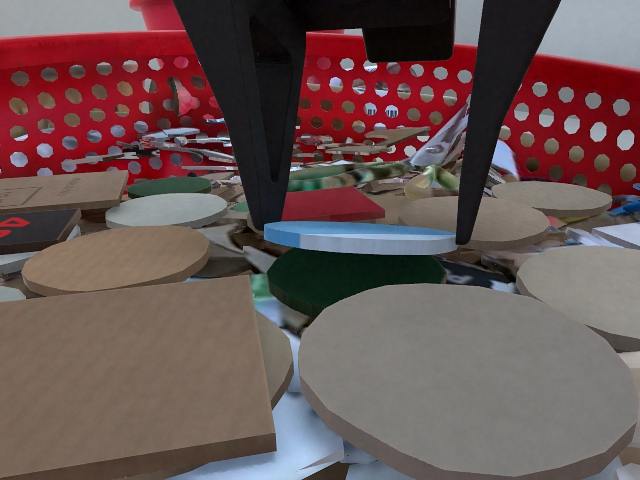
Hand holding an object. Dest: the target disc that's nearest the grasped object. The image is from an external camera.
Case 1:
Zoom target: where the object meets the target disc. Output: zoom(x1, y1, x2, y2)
zoom(240, 90, 530, 380)
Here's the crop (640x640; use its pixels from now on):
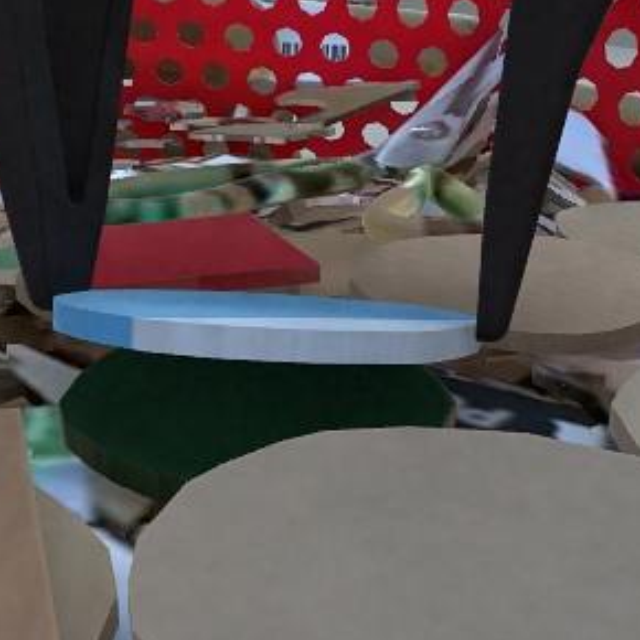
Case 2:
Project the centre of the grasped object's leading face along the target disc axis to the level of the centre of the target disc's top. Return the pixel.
(259, 389)
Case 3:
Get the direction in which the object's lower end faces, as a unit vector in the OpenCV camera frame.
[-0.05, 0.99, 0.11]
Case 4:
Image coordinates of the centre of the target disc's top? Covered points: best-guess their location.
(257, 391)
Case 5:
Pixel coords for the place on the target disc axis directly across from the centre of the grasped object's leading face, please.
(258, 335)
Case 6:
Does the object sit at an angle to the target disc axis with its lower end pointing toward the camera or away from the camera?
Toward
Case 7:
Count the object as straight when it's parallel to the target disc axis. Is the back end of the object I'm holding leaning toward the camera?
No.
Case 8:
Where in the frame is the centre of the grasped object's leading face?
(260, 333)
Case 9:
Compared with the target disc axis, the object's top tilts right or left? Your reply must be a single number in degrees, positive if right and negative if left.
3
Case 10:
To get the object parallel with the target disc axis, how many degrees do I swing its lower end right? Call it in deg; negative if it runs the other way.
3
